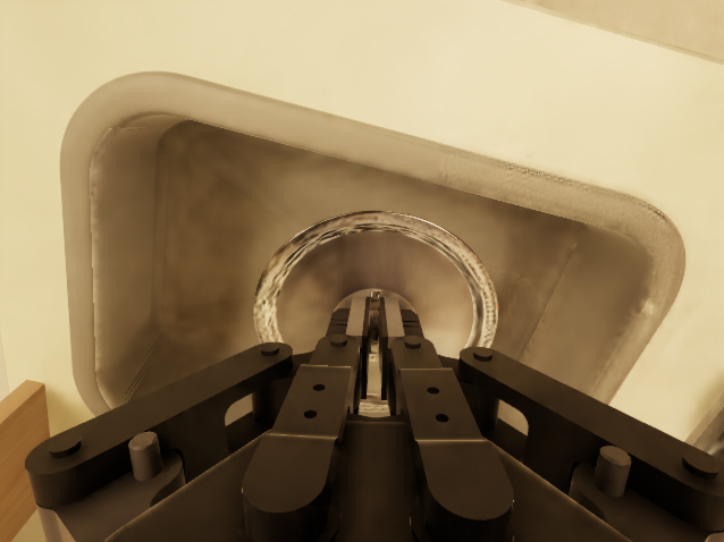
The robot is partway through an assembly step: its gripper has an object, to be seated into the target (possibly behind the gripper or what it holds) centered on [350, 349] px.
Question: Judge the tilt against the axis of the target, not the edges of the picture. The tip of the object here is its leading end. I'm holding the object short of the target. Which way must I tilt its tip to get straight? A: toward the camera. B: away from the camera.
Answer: B

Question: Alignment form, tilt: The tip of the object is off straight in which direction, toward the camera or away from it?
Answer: The tip is off straight by 4° toward the camera.

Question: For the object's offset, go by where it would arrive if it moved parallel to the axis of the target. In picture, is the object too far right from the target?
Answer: Yes

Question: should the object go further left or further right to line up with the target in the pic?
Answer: further left

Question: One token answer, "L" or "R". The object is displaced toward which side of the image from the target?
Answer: R

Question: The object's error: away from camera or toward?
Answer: Toward the camera.

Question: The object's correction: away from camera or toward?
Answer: Away from the camera.

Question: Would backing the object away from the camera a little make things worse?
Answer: No
